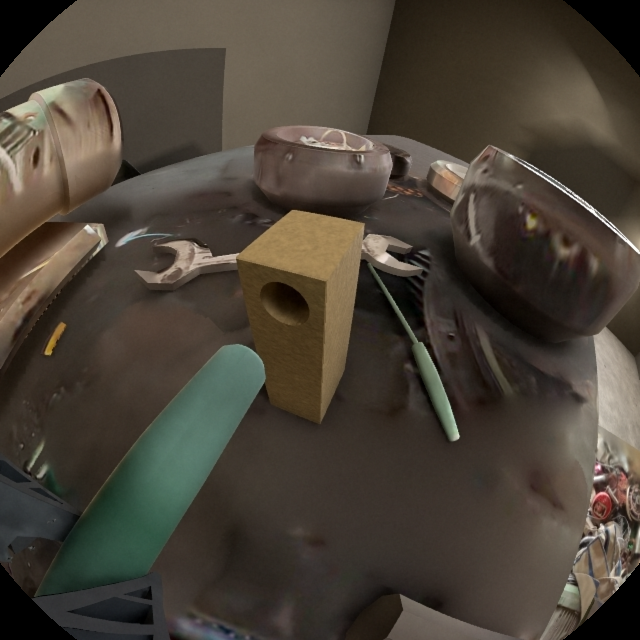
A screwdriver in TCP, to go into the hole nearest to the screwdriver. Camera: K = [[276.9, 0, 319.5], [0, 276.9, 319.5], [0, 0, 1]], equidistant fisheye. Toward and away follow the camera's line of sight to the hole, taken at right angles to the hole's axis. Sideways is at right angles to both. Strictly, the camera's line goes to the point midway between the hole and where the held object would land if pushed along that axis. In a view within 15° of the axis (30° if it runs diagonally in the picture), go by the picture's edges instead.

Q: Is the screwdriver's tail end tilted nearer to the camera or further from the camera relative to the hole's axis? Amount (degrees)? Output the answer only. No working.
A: nearer, 7°

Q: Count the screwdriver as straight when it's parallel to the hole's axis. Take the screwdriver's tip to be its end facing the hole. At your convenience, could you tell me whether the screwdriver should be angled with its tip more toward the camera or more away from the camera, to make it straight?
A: Toward
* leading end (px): (248, 357)
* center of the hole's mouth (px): (284, 304)
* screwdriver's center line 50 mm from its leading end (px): (126, 525)
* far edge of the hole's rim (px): (274, 318)
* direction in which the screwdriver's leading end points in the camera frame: [0.36, -0.58, 0.74]
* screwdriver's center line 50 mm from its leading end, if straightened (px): (137, 525)
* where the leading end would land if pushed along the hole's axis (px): (284, 307)
